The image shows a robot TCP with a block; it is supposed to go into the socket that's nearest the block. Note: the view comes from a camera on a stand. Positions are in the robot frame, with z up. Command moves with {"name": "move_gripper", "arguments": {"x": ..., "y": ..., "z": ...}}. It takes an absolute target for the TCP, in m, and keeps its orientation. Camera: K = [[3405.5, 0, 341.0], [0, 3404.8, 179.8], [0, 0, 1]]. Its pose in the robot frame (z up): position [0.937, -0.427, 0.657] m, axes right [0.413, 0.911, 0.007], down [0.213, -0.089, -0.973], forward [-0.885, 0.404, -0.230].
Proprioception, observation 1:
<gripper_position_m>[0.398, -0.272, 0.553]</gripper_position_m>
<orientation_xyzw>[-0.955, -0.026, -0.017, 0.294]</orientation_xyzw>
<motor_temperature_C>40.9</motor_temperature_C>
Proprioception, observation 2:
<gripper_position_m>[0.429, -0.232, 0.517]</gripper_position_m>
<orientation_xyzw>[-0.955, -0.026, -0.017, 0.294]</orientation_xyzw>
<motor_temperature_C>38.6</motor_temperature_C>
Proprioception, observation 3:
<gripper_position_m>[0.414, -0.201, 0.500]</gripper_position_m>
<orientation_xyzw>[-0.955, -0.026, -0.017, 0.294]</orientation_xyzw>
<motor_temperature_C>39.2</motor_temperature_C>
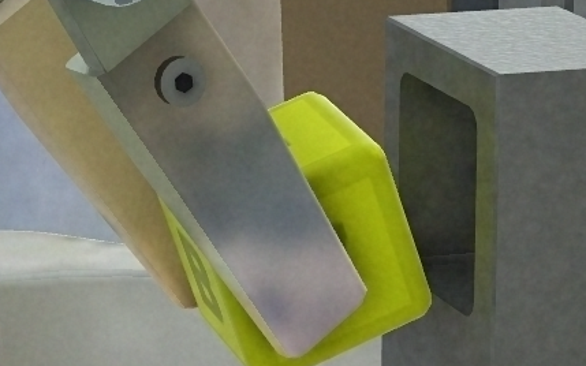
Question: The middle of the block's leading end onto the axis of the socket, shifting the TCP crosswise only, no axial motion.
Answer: {"name": "move_gripper", "arguments": {"x": 0.414, "y": -0.201, "z": 0.500}}

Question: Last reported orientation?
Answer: [-0.955, -0.026, -0.017, 0.294]
